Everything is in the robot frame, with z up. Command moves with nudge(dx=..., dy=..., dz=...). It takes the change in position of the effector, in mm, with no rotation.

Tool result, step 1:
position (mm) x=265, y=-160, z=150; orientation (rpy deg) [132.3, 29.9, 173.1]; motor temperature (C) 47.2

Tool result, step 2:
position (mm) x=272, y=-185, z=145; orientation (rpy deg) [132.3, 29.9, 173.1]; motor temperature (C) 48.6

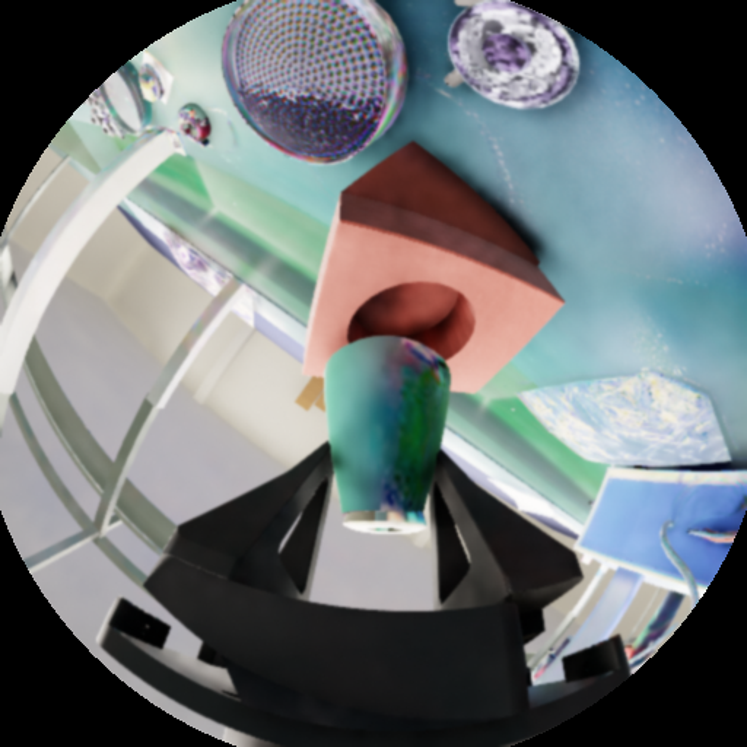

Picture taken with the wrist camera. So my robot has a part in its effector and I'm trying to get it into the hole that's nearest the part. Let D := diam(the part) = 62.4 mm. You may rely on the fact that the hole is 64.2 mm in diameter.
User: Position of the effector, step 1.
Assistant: x=265, y=-160, z=150
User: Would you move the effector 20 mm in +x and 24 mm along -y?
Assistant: nudge(dx=20, dy=-24, dz=0)
